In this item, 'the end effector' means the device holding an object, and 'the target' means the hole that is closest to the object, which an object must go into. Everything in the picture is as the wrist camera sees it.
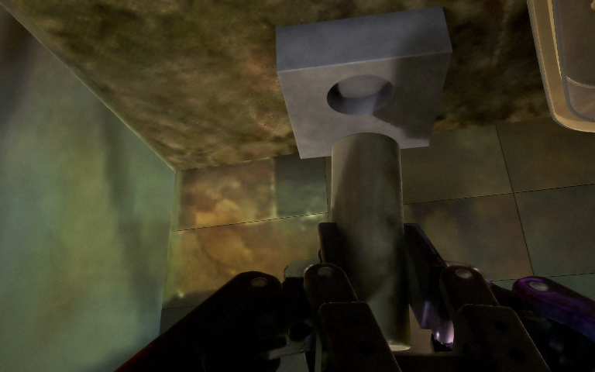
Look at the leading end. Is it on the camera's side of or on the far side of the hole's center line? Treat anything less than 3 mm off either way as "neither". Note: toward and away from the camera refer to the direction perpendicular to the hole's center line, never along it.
camera's side

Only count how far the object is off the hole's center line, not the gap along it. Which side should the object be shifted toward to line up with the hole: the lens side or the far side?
the far side

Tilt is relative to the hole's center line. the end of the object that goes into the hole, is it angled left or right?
right

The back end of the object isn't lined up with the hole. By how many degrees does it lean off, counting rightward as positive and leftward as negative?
-5°

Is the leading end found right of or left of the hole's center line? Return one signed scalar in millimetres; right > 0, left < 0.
0
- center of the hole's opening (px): (360, 96)
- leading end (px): (365, 149)
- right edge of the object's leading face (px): (399, 147)
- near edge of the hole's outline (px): (357, 74)
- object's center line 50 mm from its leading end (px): (367, 267)
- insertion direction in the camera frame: [-0.04, -0.90, 0.43]
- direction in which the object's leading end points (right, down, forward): [0.05, -0.90, 0.42]
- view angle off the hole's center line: 54°
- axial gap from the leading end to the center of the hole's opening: 31 mm
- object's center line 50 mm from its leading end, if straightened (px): (379, 267)
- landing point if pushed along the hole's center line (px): (358, 88)
